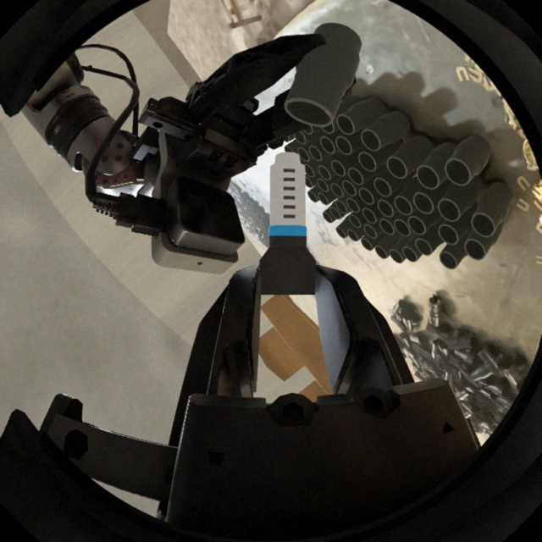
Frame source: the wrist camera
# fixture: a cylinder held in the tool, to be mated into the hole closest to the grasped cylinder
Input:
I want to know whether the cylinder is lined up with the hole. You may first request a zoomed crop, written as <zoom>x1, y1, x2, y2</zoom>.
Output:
<zoom>120, 0, 390, 270</zoom>
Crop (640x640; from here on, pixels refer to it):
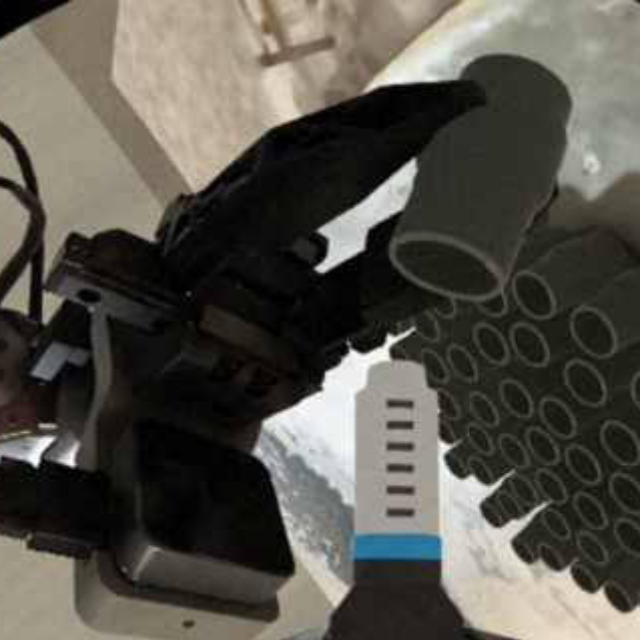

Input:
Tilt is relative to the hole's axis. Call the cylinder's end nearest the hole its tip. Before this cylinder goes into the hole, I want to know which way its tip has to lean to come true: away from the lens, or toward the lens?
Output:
Toward the lens

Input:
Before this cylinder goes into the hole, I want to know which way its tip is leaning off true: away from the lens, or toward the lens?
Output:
Away from the lens

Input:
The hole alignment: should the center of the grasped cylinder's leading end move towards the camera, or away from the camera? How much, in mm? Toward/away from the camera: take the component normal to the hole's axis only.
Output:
8.3 mm towards

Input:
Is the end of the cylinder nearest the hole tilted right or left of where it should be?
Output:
left

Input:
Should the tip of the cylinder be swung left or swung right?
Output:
It should be swung right.
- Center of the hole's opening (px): [445, 270]
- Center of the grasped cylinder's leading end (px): [396, 369]
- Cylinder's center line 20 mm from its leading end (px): [397, 478]
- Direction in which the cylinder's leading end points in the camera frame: [0.00, -0.99, -0.13]
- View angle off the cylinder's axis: 70.7°

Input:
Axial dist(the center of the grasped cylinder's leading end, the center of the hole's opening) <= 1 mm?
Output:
No
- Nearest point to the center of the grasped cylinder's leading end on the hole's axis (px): [411, 359]
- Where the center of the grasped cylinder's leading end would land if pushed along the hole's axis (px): [428, 286]
